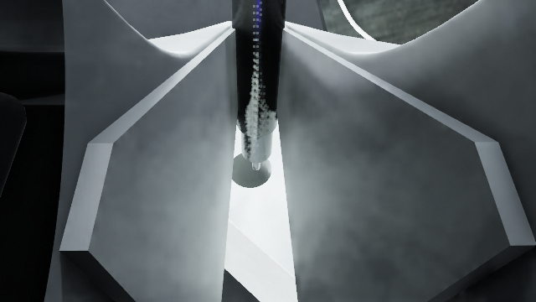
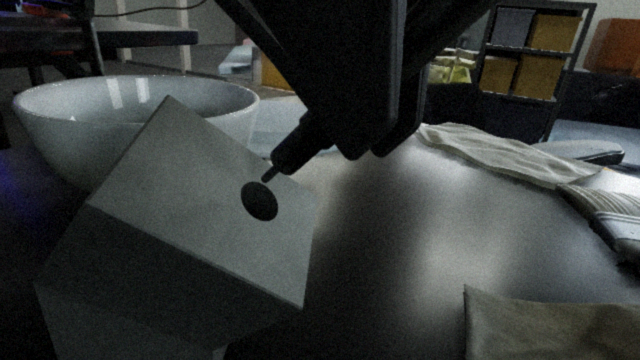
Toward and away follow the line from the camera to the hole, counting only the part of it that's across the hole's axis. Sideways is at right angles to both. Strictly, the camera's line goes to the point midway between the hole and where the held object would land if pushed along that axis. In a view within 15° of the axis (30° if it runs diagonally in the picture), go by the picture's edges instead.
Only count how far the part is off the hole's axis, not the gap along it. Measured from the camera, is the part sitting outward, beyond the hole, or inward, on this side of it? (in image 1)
Inward
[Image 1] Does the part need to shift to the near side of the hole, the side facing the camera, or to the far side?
far
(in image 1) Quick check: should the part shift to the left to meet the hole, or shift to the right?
It should shift to the left.
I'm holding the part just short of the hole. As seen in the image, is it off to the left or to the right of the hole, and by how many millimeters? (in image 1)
To the right, 1.7 mm
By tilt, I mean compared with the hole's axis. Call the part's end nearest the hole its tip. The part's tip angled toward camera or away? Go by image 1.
away
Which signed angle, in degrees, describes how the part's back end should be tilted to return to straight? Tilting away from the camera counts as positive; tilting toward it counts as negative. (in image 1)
+1.6°
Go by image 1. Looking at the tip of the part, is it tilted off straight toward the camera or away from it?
Away
